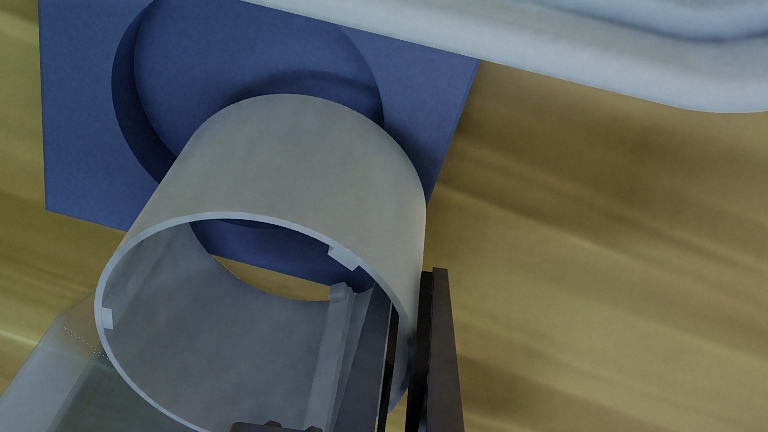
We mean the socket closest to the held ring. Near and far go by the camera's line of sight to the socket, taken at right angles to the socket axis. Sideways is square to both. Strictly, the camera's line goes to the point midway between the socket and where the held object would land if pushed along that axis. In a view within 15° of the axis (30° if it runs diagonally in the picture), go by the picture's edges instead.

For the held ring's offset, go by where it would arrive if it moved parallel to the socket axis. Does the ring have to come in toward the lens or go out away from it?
in

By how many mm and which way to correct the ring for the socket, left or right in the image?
27 mm left
